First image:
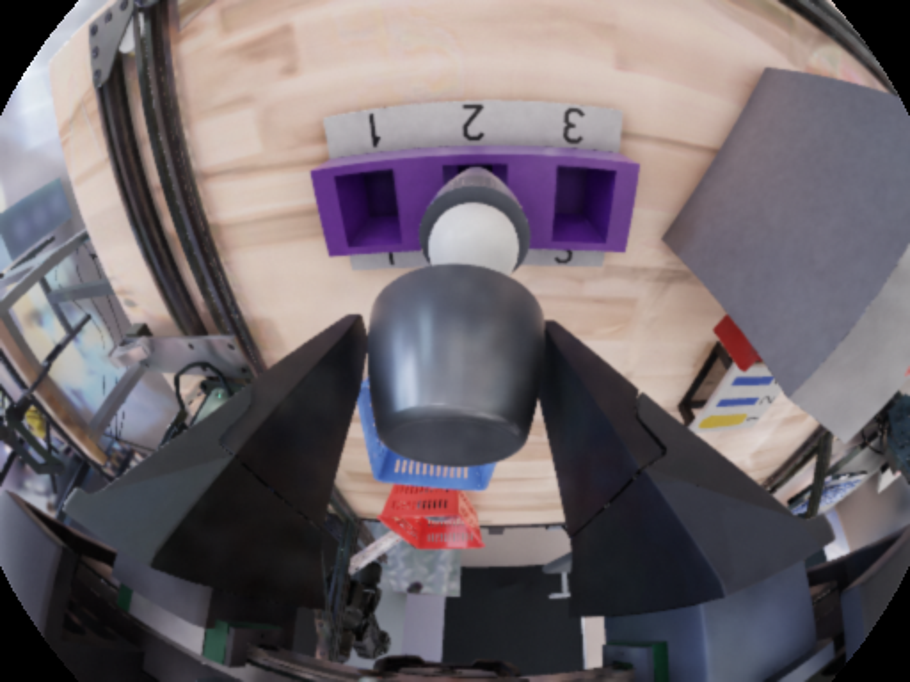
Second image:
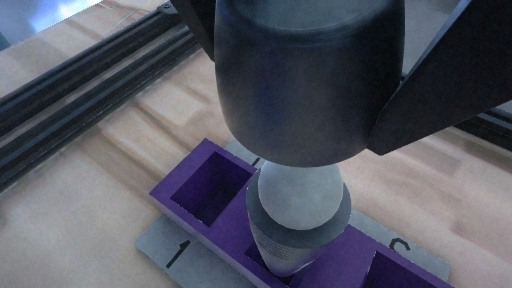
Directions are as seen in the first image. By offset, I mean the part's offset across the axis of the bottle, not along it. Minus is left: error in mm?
-4 mm
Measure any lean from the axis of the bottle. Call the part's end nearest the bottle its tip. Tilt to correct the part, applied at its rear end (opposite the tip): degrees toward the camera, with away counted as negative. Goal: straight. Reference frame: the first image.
11°
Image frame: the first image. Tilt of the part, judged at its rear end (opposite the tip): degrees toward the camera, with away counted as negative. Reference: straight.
-11°
